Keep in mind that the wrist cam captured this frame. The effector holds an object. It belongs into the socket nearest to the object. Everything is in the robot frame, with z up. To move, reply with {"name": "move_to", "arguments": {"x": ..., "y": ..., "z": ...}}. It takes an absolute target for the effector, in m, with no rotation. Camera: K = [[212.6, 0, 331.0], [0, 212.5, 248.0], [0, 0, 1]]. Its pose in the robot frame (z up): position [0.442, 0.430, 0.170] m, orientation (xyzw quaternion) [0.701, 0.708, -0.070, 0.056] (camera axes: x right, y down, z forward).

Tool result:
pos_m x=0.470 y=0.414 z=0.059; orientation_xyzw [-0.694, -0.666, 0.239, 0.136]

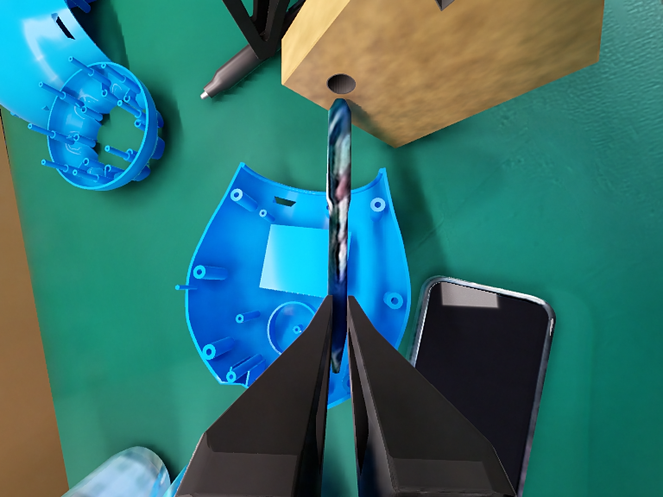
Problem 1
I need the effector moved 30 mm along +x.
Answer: {"name": "move_to", "arguments": {"x": 0.500, "y": 0.414, "z": 0.059}}

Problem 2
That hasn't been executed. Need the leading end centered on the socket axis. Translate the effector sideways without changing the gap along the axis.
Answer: {"name": "move_to", "arguments": {"x": 0.470, "y": 0.416, "z": 0.067}}
